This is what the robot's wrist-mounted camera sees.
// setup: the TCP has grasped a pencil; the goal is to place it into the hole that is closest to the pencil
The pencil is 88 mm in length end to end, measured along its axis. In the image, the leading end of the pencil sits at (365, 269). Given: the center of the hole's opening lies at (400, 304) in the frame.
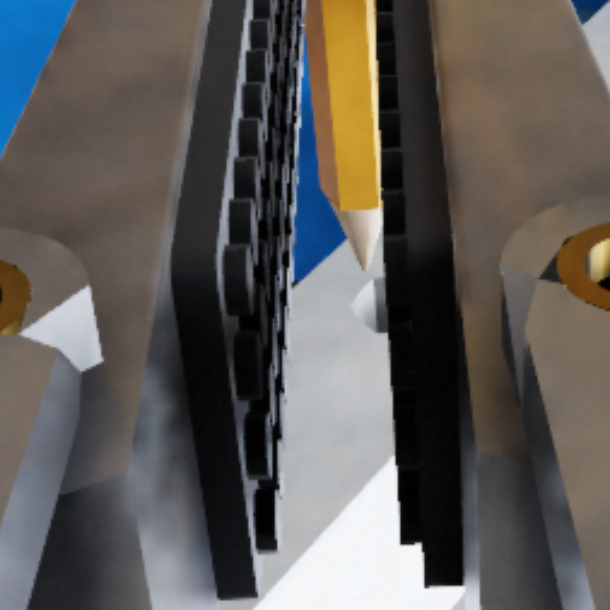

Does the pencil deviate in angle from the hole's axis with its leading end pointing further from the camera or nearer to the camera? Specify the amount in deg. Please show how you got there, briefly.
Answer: If it were straight, the pencil would be seen about 52° from end-on
It's seen about 43° from end-on
Its back end leans 52 - 43 = 9° nearer to the camera, so its leading end points further from the camera
Answer: Further, 9°
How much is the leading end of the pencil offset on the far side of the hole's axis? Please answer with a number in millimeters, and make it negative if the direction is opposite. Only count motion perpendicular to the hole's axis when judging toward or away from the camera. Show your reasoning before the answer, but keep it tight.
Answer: Leading end at (365, 269), hole at (400, 304)
Gap along the axis ≈ 2.1 mm
Pushed straight in, it lands at (366, 284)
Its miss has a component of 21.4 px further from the camera
Scale that way ≈ 6.0 px/mm
Offset = 21.4 / 6.0 = 3.6 mm
Answer: 3.6
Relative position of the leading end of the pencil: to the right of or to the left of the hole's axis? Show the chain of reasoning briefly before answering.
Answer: Leading end at (365, 269), hole at (400, 304)
Gap along the axis ≈ 2.1 mm
Pushed straight in, it lands at (366, 284)
Its miss has a component of 32.4 px to the left
Scale that way ≈ 9.56 px/mm
Offset = 32.4 / 9.56 = 3.4 mm
Answer: Left
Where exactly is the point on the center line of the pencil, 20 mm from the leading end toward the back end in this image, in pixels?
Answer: (354, 126)
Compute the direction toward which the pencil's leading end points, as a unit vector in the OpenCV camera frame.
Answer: [0.02, 0.69, 0.72]
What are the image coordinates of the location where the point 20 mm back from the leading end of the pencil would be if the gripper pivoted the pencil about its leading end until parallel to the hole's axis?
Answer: (352, 107)
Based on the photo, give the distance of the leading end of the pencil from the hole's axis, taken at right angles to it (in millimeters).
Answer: 4.9 mm
